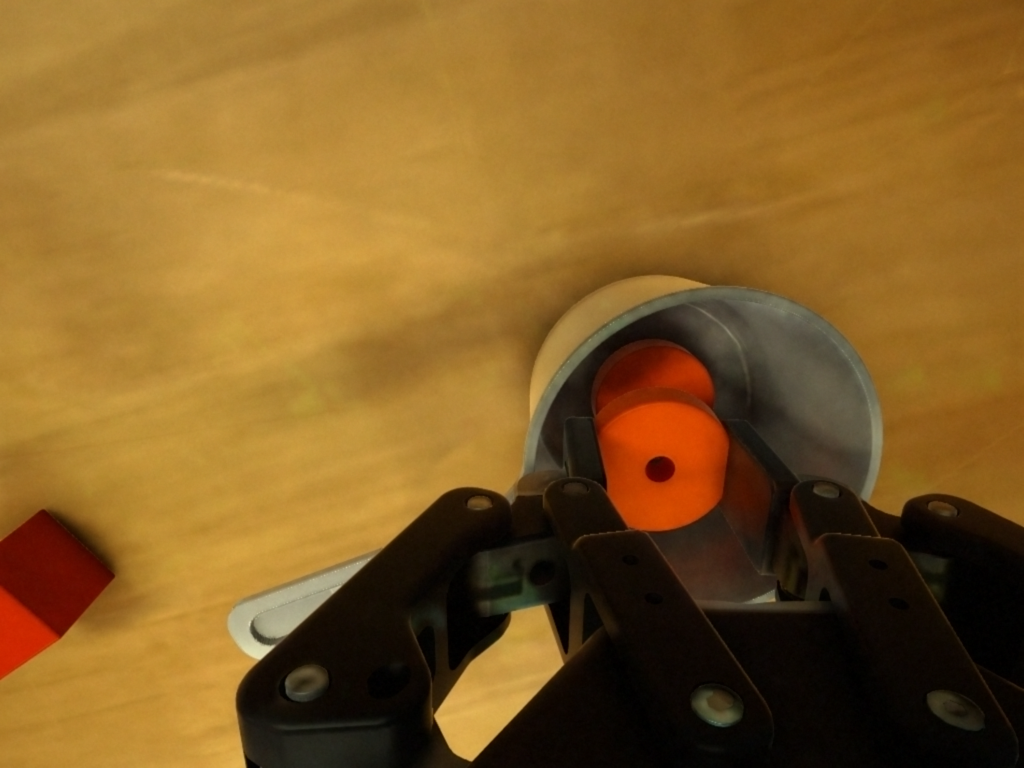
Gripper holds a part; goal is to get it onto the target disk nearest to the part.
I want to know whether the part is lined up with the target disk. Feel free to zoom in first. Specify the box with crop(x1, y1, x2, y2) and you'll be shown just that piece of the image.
crop(480, 290, 790, 600)
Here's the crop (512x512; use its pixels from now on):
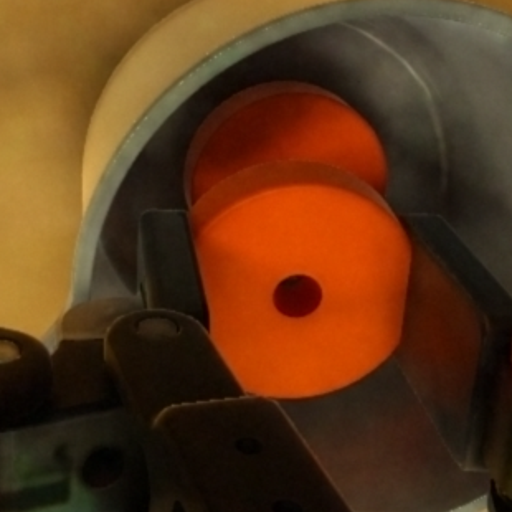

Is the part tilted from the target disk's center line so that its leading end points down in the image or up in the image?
Up

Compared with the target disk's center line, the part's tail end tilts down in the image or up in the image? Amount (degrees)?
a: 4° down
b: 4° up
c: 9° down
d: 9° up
a

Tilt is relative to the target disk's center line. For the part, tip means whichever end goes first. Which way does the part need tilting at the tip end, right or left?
Left

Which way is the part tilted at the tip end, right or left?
Right

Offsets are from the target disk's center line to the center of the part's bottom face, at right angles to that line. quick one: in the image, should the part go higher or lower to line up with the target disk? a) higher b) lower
a

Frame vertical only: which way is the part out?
Toward the bottom

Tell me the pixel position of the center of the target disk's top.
[290, 189]

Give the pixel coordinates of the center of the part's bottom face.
[284, 265]

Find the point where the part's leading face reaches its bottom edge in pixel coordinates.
[275, 365]

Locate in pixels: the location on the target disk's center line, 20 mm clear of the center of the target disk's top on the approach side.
[321, 230]

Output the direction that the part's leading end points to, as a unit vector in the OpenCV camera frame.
[0.02, -0.37, 0.93]

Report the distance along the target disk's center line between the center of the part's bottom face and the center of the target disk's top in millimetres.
30.4 mm

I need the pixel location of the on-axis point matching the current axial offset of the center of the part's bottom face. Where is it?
[340, 254]

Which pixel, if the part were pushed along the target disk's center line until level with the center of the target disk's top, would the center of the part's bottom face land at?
[243, 199]
